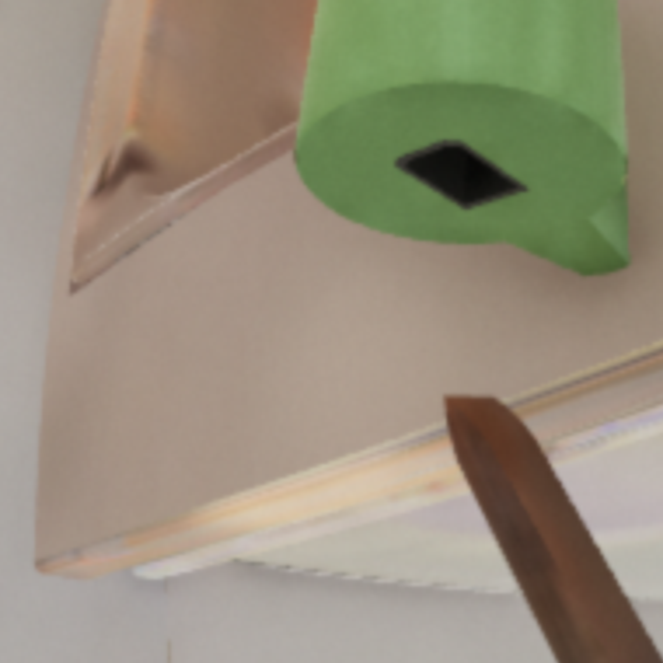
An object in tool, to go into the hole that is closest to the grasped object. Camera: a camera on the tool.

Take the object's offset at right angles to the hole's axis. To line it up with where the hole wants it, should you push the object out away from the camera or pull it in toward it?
Push out

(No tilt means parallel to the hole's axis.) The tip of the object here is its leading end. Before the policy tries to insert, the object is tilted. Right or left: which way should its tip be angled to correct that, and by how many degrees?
Right, 27.1 degrees

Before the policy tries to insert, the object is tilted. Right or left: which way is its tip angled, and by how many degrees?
Left, 27.1 degrees

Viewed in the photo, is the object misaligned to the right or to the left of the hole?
Right

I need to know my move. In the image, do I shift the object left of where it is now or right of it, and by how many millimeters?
Left of it, 2 mm

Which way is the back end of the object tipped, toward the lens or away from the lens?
Toward the lens
